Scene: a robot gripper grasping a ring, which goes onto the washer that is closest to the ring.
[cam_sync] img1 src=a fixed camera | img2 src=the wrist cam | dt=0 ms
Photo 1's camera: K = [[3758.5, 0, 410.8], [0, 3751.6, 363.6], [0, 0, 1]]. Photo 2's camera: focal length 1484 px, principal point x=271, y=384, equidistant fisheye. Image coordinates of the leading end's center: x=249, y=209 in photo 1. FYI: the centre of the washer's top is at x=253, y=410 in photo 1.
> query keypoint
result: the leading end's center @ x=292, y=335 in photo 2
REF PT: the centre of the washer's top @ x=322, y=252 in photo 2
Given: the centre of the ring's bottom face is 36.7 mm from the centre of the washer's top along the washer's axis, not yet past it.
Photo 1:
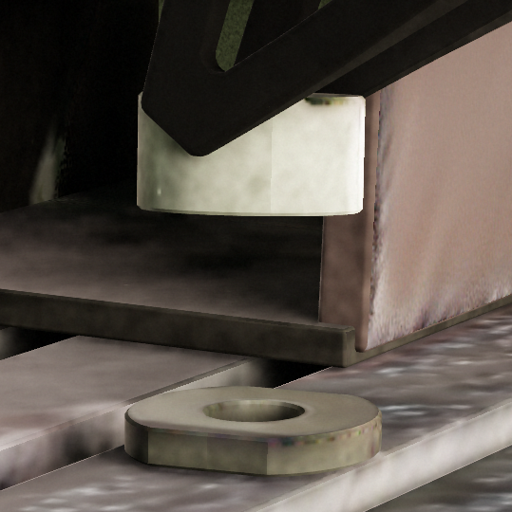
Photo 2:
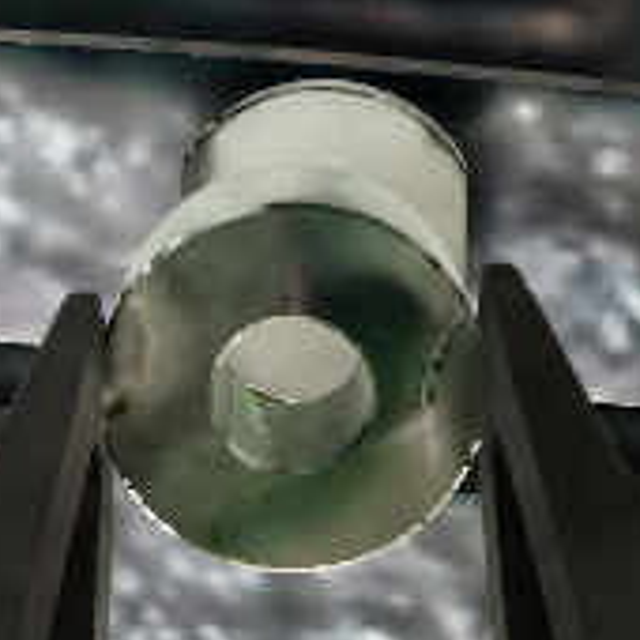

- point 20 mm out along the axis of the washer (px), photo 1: x=253, y=301
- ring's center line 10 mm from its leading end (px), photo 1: x=250, y=153
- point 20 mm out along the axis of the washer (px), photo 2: x=308, y=295
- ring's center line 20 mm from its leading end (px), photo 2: x=292, y=394
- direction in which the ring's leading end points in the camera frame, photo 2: [0.02, -0.33, 0.94]
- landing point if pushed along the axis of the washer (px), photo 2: x=320, y=249
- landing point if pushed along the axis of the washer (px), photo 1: x=250, y=411
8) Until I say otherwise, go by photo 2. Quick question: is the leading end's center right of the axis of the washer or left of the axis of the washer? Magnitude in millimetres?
0 mm
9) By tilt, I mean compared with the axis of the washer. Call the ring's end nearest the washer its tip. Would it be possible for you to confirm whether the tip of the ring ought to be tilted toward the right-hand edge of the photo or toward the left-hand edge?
It ought to be tilted toward the right-hand edge.
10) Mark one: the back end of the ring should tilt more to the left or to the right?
left
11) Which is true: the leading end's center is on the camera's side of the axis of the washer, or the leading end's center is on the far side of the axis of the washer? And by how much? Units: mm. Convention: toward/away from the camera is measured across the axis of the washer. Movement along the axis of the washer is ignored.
0 mm
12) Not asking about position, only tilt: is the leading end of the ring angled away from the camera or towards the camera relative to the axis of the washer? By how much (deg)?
away, 3°
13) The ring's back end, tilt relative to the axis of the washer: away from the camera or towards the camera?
towards
